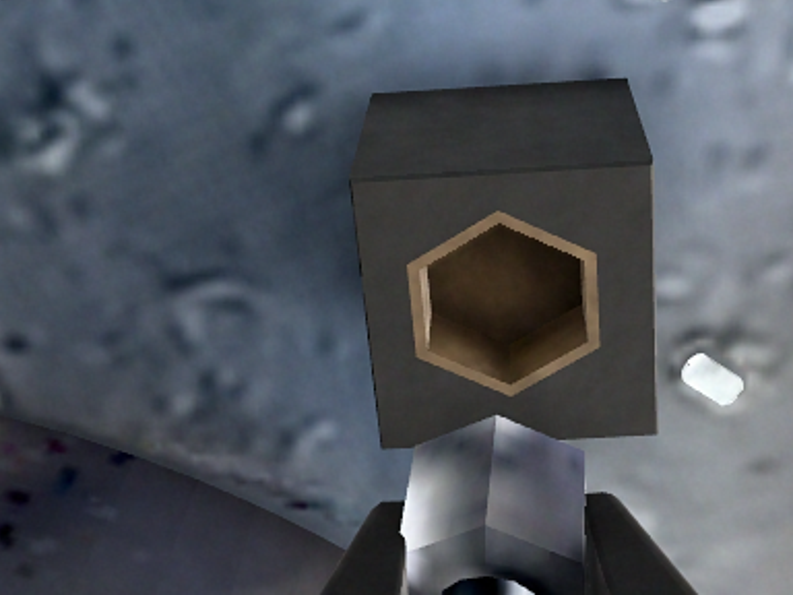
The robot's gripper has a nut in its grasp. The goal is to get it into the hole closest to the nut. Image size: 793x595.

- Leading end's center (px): (501, 480)
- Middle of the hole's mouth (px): (504, 306)
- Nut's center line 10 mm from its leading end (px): (492, 582)
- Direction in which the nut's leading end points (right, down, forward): [0.09, -0.55, 0.83]
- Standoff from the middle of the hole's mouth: 16.3 mm
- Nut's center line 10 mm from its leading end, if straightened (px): (502, 562)
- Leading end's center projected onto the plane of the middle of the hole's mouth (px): (500, 375)
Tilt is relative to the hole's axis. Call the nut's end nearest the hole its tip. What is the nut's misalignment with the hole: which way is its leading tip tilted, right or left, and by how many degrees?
Right, 5.0 degrees
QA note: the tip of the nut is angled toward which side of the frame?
Right
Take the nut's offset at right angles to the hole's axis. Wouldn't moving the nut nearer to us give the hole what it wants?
Yes
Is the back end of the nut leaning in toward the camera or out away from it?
away
